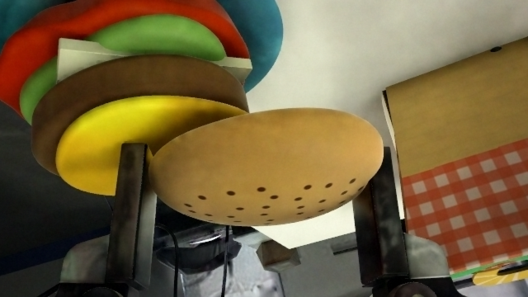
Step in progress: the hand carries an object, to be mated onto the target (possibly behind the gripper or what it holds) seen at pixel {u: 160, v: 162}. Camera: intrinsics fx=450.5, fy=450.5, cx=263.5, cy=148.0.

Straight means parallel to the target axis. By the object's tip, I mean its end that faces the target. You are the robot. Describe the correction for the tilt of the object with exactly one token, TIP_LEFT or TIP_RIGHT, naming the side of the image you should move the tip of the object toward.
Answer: TIP_LEFT

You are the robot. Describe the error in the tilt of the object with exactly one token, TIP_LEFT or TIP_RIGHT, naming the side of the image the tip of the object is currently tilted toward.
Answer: TIP_RIGHT

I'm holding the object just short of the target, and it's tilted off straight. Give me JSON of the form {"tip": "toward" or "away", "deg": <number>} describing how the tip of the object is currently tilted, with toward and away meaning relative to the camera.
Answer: {"tip": "toward", "deg": 1.6}

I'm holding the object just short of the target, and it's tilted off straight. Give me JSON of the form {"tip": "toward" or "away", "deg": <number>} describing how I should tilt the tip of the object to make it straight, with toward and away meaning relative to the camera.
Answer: {"tip": "away", "deg": 1.6}

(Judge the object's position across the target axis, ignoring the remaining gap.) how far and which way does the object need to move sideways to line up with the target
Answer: 32.0 mm left

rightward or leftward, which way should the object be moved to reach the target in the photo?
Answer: leftward

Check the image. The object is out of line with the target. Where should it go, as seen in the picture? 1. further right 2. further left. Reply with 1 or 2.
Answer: 2

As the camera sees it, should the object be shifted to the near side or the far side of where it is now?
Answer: the far side

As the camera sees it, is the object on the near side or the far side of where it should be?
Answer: the near side
